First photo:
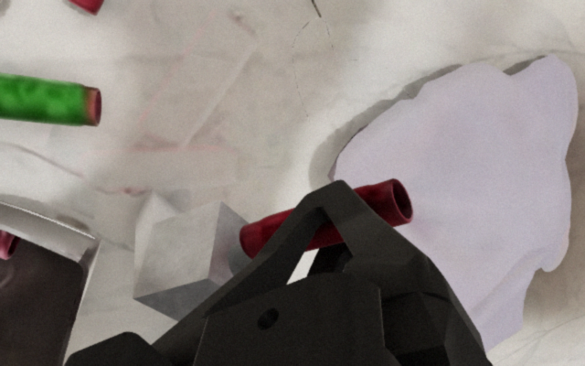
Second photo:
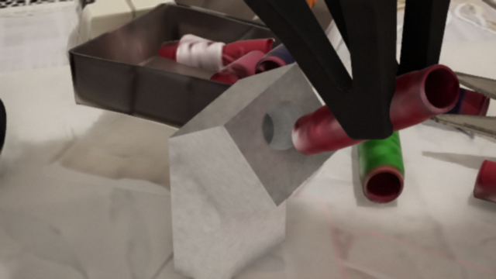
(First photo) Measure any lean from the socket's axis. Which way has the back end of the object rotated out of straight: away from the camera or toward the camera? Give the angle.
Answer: Toward the camera, 6°
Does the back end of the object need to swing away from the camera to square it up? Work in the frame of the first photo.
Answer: Yes
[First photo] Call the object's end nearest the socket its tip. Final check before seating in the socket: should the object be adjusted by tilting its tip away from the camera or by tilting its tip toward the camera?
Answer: It should be adjusted by tilting its tip 6° toward the camera.
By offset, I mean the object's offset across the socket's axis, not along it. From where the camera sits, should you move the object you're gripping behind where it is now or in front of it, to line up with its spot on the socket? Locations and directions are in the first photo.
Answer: In front
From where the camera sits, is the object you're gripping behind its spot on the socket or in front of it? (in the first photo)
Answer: Behind
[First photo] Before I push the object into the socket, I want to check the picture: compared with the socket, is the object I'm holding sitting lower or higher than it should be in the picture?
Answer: higher
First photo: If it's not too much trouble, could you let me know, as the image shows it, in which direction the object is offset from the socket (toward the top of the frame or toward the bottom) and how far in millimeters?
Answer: Toward the top of the frame, 6.6 mm
